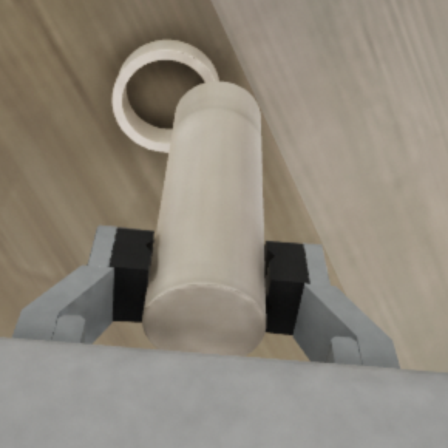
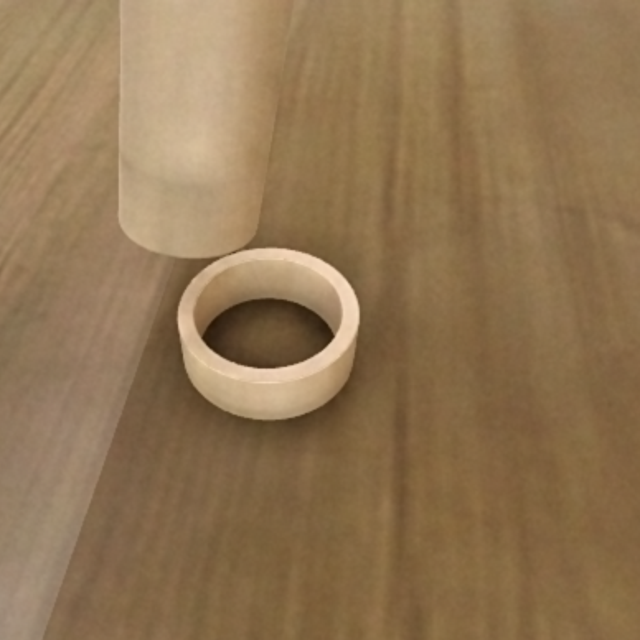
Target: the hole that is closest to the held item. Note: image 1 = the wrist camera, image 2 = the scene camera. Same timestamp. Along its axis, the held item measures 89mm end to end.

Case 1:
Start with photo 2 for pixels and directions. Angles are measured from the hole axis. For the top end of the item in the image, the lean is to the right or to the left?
right
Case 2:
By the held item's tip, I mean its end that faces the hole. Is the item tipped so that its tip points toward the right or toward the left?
Its tip points toward the left.
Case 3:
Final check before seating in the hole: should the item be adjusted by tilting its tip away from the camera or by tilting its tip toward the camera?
It should be adjusted by tilting its tip 8° away from the camera.
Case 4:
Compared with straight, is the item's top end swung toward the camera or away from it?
The top end is swung away from the camera.
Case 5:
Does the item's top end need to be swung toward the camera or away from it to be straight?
The top end needs to be swung toward the camera.
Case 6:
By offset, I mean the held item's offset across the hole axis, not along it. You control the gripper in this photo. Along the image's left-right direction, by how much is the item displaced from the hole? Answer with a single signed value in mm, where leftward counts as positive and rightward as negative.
+16 mm
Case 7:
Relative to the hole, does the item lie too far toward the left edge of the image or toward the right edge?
It lies too far toward the left edge.
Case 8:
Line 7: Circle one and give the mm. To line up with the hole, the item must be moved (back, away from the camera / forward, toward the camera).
Forward, toward the camera, 10 mm
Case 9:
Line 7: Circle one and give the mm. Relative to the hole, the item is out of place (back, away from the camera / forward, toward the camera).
Back, away from the camera, 10 mm
